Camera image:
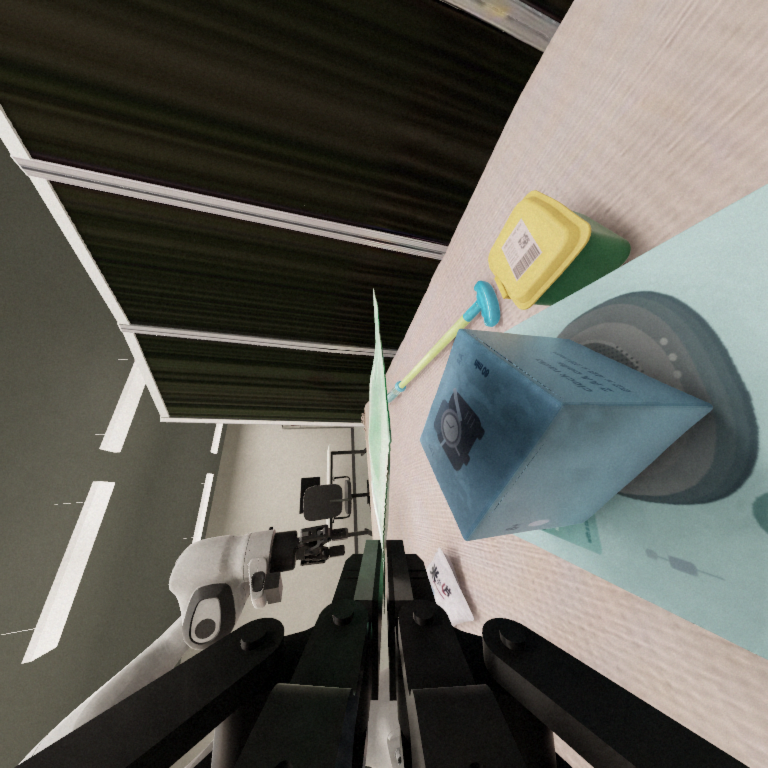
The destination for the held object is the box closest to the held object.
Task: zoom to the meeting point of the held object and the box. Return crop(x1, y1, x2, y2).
crop(330, 220, 760, 650)
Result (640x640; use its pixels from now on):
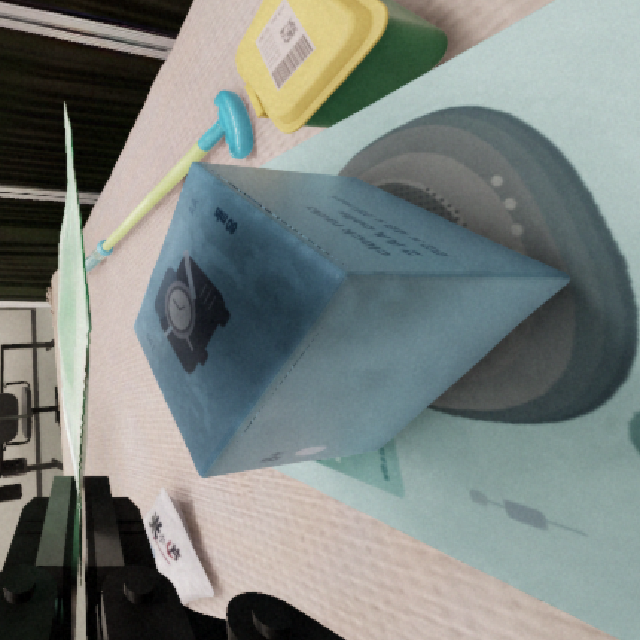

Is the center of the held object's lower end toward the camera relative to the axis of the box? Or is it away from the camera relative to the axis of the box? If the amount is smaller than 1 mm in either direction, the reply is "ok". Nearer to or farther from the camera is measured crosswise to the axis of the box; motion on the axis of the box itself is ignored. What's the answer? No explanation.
toward

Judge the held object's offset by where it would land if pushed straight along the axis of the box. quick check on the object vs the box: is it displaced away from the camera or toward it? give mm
toward the camera, 7.7 mm

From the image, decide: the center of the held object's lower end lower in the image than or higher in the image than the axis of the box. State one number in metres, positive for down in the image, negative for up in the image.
0.0034

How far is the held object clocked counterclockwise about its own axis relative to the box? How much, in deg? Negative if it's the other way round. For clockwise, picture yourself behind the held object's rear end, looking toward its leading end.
-1

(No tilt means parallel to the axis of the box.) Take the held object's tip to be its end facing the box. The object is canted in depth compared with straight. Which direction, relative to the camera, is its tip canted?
Toward the camera

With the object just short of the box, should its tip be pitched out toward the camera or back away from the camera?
Back away from the camera

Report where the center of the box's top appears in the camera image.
[193, 313]

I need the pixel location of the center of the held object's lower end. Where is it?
[83, 327]

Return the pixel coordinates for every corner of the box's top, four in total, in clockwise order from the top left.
[189, 158], [345, 277], [198, 481], [131, 327]

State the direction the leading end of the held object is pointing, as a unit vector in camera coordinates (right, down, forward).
[1.00, -0.02, 0.04]

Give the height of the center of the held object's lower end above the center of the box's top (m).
0.0420

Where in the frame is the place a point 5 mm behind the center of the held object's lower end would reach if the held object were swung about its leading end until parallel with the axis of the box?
[67, 327]

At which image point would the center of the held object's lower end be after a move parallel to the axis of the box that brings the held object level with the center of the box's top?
[208, 322]

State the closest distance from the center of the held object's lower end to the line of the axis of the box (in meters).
0.0084
